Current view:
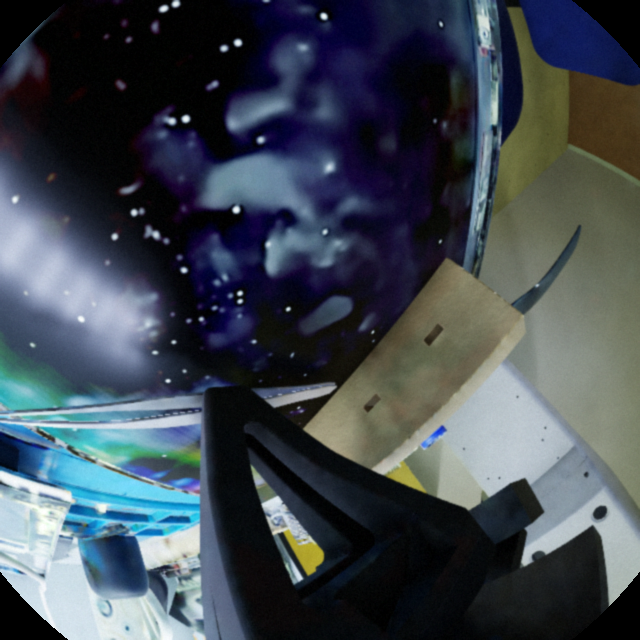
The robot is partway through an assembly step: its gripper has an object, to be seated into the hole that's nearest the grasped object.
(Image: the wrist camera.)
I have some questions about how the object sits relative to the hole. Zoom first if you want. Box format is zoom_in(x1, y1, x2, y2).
zoom_in(240, 310, 390, 460)
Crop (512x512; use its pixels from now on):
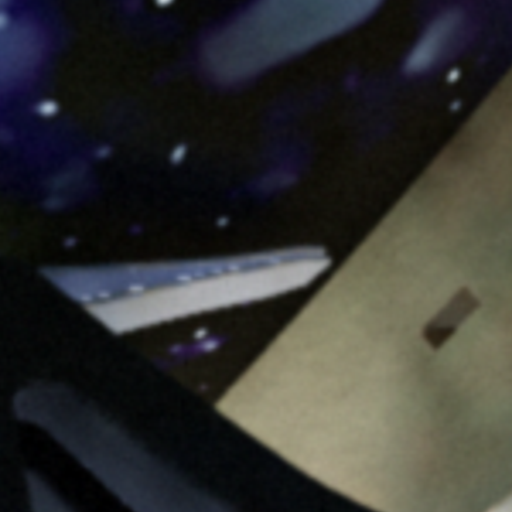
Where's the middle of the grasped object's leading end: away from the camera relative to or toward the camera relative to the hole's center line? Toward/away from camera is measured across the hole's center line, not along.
Away
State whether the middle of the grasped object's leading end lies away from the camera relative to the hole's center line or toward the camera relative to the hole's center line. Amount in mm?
Away, 9.8 mm
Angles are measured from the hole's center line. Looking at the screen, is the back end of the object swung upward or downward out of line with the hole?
downward
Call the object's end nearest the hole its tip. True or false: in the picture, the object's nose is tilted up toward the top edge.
True
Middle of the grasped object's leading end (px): (314, 265)
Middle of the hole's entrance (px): (449, 318)
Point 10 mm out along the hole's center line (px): (406, 319)
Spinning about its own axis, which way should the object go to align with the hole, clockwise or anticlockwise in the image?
It should go anticlockwise.
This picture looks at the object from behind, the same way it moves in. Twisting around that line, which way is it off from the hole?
Clockwise.
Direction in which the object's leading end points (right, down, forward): [0.67, 0.06, 0.74]
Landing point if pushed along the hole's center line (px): (390, 269)
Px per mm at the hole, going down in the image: 7.5
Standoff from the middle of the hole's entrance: 16.4 mm
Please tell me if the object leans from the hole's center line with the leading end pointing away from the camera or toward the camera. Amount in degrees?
0°
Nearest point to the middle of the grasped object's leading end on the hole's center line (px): (376, 320)
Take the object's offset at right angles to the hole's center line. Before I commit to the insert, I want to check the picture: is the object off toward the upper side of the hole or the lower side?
It's off toward the upper side in the picture.
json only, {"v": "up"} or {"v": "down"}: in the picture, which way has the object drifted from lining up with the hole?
{"v": "up"}
